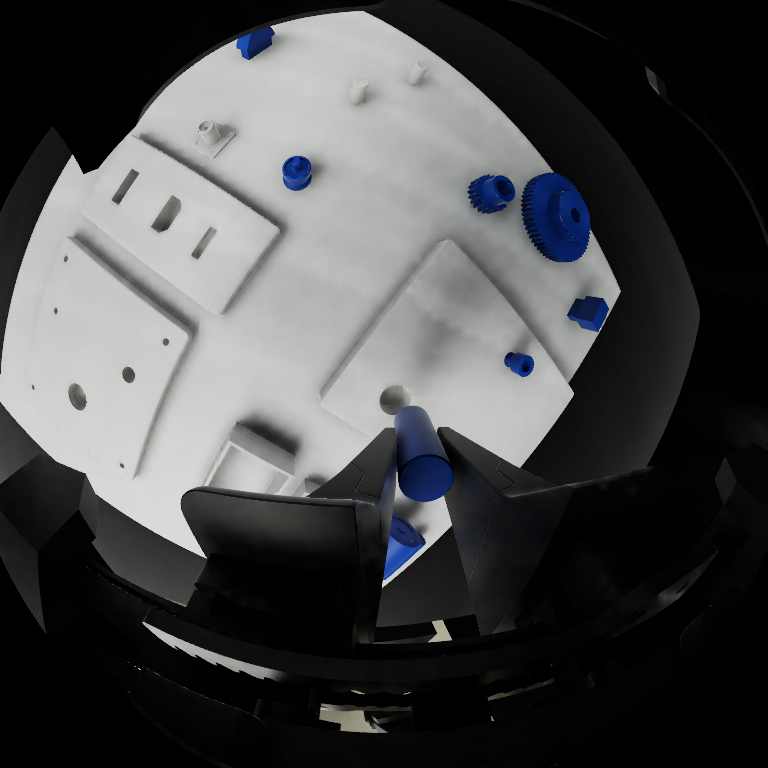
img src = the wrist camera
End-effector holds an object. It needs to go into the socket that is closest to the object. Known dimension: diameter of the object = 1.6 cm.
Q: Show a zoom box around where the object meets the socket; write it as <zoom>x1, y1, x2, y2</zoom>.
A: <zoom>350, 370, 530, 550</zoom>
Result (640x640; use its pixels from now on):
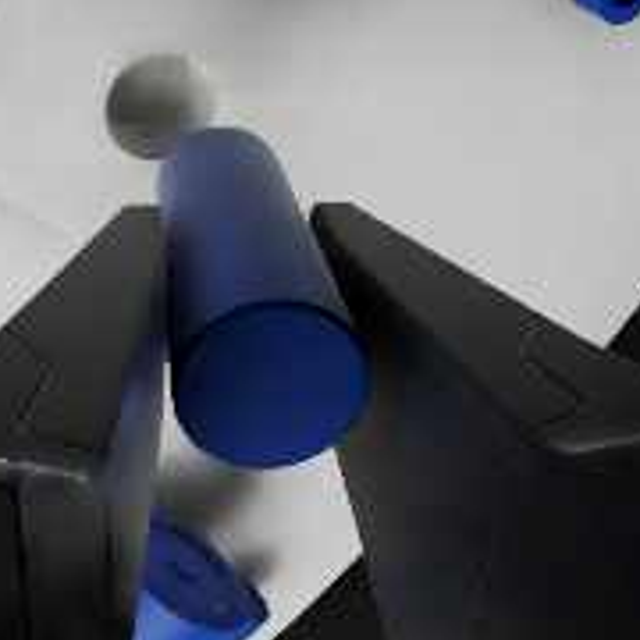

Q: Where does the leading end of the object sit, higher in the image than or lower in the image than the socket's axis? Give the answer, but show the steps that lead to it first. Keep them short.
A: Leading end at (220,187), socket at (162,106)
Gap along the axis ≈ 25.0 mm
Pushed straight in, it lands at (161,112)
Its miss has a component of 5.3 px toward the bottom of the picture
Scale that way ≈ 6.4 px/mm
Offset = 5.3 / 6.4 = 0.8 mm
Answer: lower

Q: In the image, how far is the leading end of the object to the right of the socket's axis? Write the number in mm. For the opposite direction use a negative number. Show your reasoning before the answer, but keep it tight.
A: Leading end at (220,187), socket at (162,106)
Gap along the axis ≈ 25.0 mm
Pushed straight in, it lands at (161,112)
Its miss has a component of 0.3 px to the left
Scale that way ≈ 6.67 px/mm
Offset = 0.3 / 6.67 = 0.0 mm
Answer: 0.0

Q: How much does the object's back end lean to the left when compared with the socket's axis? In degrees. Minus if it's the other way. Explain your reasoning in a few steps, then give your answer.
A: Leading end at (220,187)
30 mm back along its center line: (246,291)
If it were straight, that would be at (321,317)
The difference has a component of 74.2 px to the left
At about 9.57 px/mm, that's 74.2 / 9.57 = 7.8 mm
Its back end leans asin(7.8 / 30) = 15° that way, so its leading end points to the right
Answer: 15

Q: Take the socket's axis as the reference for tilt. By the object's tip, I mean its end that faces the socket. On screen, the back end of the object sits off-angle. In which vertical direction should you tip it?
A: Down
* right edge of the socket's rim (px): (217,101)
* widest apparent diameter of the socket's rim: 117 px
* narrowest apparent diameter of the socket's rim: 102 px
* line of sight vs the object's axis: 20°
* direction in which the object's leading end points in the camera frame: [0.01, -0.20, 0.98]
